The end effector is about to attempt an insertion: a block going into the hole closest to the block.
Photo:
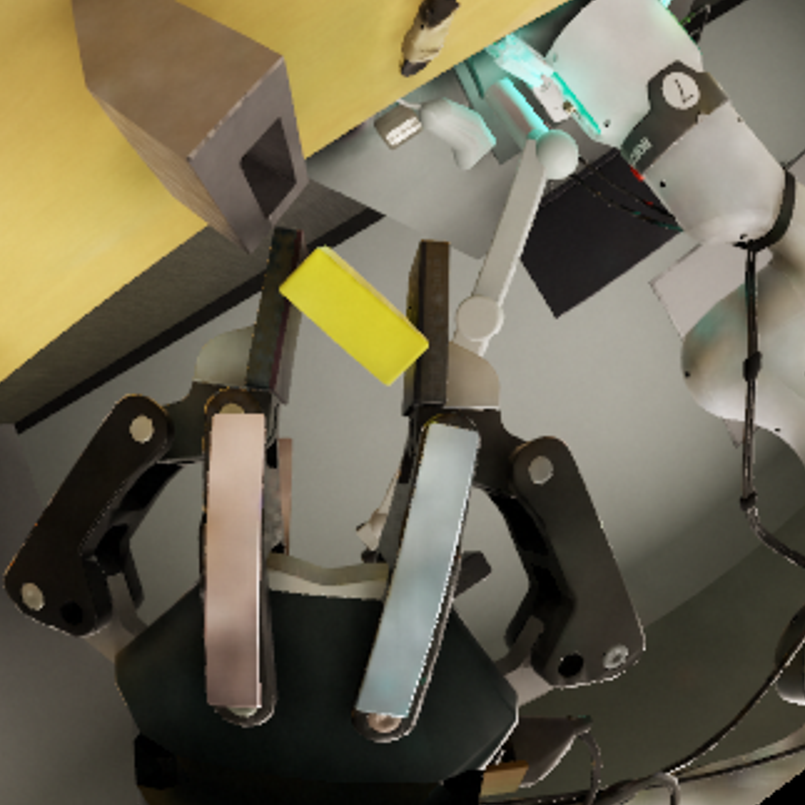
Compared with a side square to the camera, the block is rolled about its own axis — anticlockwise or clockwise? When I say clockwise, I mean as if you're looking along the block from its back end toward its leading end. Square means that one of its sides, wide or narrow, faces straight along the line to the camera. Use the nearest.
anticlockwise
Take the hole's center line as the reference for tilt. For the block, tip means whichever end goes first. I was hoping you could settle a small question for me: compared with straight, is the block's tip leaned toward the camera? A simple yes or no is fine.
Yes
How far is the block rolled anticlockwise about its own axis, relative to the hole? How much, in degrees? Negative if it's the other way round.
14
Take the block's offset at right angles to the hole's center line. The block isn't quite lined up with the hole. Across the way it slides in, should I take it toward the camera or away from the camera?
away
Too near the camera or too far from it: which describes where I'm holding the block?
Too near the camera.
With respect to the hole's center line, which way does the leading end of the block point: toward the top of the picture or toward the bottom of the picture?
up
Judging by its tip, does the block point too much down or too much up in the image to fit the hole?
up
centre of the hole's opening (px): [272, 173]
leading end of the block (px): [305, 263]
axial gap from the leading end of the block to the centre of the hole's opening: 21 mm
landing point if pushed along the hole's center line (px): [233, 212]
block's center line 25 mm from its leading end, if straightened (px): [400, 328]
